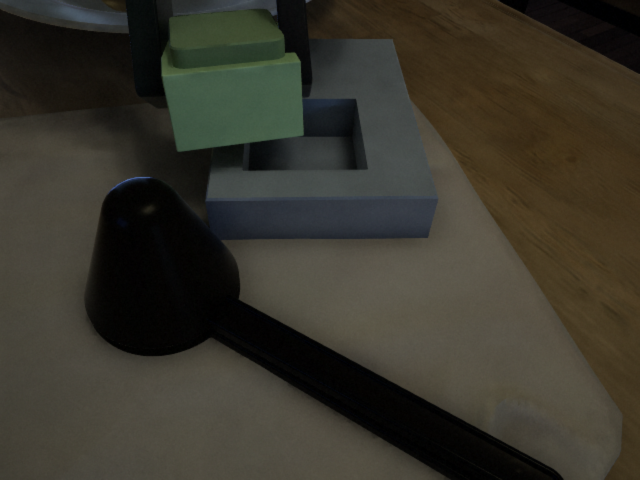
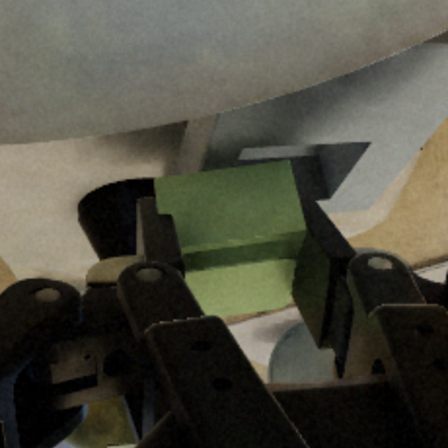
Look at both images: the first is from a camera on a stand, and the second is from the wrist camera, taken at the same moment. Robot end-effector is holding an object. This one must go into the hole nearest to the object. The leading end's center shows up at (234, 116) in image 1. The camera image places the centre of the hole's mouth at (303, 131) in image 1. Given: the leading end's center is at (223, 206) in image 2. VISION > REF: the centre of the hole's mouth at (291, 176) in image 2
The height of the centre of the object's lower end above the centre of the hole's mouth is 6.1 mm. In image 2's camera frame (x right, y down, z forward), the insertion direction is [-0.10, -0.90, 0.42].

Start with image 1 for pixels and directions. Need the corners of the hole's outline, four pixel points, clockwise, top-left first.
(247, 98), (356, 98), (368, 169), (242, 170)
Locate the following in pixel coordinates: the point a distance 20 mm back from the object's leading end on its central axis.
(225, 42)
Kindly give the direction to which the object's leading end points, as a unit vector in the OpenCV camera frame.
[0.02, 0.78, 0.62]
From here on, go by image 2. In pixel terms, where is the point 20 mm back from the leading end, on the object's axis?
(235, 277)
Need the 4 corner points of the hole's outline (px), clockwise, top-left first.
(242, 148), (372, 141), (329, 199), (217, 208)
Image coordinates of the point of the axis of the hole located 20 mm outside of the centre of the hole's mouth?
(307, 249)
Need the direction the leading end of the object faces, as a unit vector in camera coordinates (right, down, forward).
[-0.07, -0.82, 0.57]
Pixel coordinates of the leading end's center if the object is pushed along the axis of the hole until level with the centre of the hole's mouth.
(219, 184)
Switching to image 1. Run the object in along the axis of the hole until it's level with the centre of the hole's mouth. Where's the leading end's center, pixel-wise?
(236, 135)
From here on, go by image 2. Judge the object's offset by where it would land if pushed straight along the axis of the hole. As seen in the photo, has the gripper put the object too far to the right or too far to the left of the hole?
It has put it too far to the left.
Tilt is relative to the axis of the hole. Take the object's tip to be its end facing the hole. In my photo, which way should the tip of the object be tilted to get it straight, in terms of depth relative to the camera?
Toward the camera
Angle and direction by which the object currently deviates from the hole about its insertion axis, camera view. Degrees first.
10.4° counterclockwise
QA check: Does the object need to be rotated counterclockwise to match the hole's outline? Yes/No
No
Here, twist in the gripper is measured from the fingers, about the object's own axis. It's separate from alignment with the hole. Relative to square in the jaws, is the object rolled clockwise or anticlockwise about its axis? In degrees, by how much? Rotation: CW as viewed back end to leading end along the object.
Anticlockwise, 8.8°
